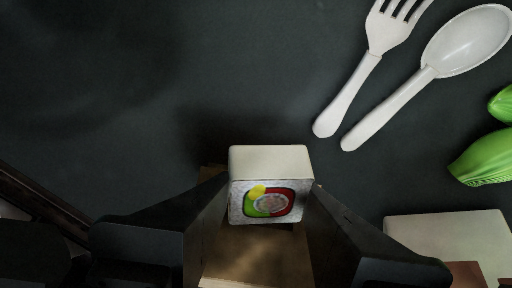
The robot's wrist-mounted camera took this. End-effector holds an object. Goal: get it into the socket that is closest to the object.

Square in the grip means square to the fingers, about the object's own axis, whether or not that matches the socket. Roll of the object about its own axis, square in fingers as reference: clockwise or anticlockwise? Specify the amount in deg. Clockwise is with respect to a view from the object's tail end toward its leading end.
10° anticlockwise
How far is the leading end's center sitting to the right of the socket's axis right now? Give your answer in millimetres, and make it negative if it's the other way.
-1.7
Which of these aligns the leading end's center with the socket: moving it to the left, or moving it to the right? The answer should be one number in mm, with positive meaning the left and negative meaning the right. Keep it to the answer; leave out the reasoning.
-1.7
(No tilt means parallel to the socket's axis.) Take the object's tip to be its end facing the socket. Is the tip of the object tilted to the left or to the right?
The tip is tilted to the right.
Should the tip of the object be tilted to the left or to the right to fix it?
The tip should be tilted to the left.
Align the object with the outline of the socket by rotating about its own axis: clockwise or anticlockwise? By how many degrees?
11° clockwise
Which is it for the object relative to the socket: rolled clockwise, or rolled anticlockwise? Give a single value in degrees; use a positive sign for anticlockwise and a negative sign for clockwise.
+11
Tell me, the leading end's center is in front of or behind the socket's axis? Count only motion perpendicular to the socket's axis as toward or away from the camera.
in front
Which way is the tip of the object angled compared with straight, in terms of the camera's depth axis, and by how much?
Toward the camera, 12°
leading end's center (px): (262, 206)
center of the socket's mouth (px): (266, 206)
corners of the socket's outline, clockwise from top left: (234, 181), (302, 192), (299, 232), (227, 221)
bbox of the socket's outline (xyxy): [227, 181, 302, 232]
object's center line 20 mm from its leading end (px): (266, 183)
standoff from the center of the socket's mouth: 4.9 mm
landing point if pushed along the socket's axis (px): (261, 209)
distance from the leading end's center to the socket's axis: 3.1 mm
